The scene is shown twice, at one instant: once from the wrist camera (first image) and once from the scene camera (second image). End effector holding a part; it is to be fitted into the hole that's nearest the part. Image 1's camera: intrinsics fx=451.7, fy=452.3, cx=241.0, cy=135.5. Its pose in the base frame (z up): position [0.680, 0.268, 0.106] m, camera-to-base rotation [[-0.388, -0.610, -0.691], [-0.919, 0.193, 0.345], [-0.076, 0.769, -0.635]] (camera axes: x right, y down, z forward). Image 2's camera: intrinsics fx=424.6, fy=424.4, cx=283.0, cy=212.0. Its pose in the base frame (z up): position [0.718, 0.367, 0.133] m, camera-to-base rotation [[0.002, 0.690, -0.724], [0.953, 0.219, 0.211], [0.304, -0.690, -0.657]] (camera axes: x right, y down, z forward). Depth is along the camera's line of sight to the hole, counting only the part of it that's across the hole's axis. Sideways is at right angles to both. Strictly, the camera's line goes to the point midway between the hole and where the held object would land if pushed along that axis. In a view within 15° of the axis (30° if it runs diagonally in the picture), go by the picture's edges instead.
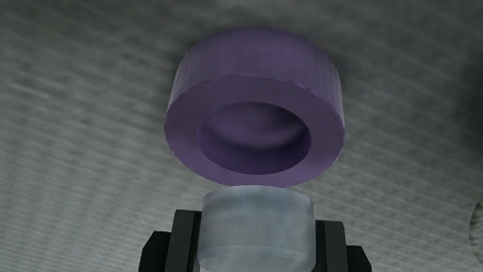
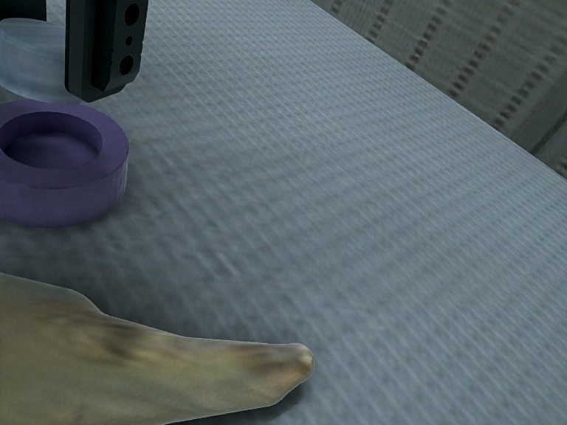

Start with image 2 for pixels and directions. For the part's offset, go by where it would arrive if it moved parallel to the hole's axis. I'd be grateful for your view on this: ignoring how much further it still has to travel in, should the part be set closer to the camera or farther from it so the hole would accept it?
closer

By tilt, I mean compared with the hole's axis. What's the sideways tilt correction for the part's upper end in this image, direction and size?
Left, 7°

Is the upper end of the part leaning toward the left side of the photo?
No

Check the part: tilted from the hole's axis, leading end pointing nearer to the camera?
Yes

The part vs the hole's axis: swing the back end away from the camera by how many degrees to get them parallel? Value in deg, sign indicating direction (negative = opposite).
-9
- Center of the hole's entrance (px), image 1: (253,141)
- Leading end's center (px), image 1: (258,206)
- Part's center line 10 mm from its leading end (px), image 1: (256,242)
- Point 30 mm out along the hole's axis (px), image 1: (246,231)
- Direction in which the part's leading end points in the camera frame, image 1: [0.06, -0.88, 0.47]
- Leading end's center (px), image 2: (47,83)
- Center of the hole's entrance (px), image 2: (52,138)
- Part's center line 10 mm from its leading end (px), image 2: (49,55)
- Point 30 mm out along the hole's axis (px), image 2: (47,65)
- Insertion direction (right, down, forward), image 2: [-0.30, 0.69, 0.66]
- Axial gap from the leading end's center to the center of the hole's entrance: 21.3 mm
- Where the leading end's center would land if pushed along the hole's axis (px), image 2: (50,133)
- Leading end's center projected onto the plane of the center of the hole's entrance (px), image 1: (261,146)
